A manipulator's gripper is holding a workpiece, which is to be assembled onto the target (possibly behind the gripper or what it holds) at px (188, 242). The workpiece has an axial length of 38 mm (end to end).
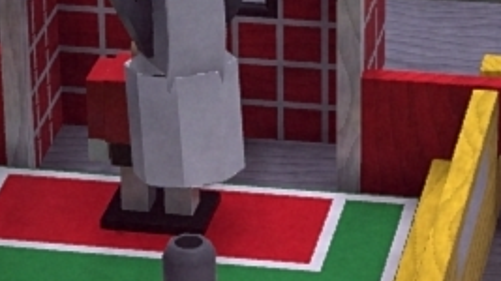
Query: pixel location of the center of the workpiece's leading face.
(189, 171)
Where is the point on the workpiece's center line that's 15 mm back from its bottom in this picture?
(181, 78)
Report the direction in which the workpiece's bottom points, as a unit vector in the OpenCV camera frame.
[0.06, 0.93, 0.35]
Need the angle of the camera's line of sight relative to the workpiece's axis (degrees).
71
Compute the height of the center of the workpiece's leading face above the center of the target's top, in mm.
12.8
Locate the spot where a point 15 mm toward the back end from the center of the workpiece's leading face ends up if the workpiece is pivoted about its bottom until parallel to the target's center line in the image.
(186, 83)
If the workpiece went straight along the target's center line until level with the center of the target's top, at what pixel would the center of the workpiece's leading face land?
(191, 243)
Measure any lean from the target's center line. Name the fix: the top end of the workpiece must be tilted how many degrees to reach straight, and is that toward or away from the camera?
8 degrees toward the camera
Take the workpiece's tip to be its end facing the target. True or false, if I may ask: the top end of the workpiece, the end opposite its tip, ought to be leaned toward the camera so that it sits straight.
True
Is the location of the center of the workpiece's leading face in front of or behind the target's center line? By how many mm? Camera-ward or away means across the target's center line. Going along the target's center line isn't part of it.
0.6 mm in front
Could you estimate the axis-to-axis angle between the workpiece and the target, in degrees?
8
